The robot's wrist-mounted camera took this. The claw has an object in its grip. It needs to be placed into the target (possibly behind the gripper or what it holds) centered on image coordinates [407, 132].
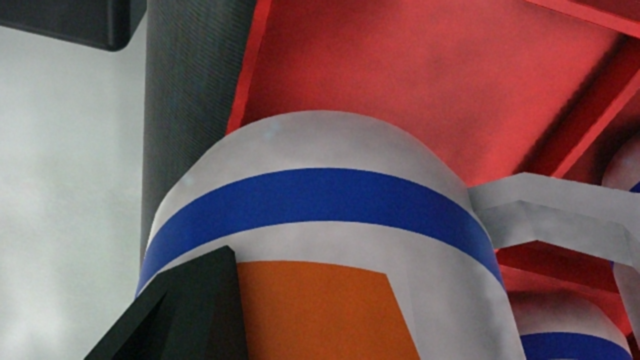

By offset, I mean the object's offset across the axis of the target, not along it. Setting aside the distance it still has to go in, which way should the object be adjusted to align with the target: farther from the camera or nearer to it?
Farther

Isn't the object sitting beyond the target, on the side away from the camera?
No

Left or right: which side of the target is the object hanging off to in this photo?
left

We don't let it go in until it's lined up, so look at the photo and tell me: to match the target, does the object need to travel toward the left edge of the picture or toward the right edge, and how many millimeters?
Toward the right edge, 18 mm

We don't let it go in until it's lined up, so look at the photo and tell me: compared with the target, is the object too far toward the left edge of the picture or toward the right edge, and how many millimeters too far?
Toward the left edge, 18 mm

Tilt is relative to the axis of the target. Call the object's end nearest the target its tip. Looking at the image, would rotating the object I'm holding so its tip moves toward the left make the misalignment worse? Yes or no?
Yes
